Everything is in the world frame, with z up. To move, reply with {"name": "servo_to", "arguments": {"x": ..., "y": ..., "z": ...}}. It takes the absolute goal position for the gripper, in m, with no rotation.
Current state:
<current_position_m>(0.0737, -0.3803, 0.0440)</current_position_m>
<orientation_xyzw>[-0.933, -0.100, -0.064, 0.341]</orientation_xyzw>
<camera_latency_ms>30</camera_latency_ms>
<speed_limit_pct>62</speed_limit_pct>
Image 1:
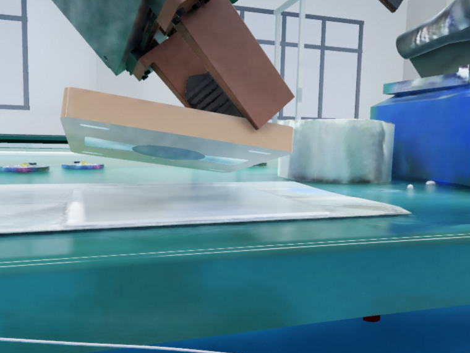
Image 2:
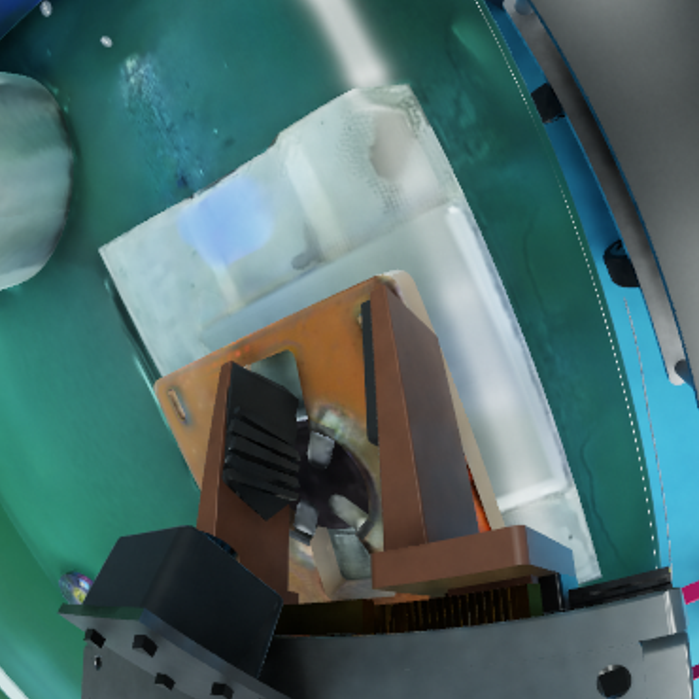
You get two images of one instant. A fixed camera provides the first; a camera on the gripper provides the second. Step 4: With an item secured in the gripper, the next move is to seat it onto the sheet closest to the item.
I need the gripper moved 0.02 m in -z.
{"name": "servo_to", "arguments": {"x": 0.0737, "y": -0.3803, "z": 0.0240}}
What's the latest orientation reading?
[-0.933, -0.100, -0.064, 0.341]
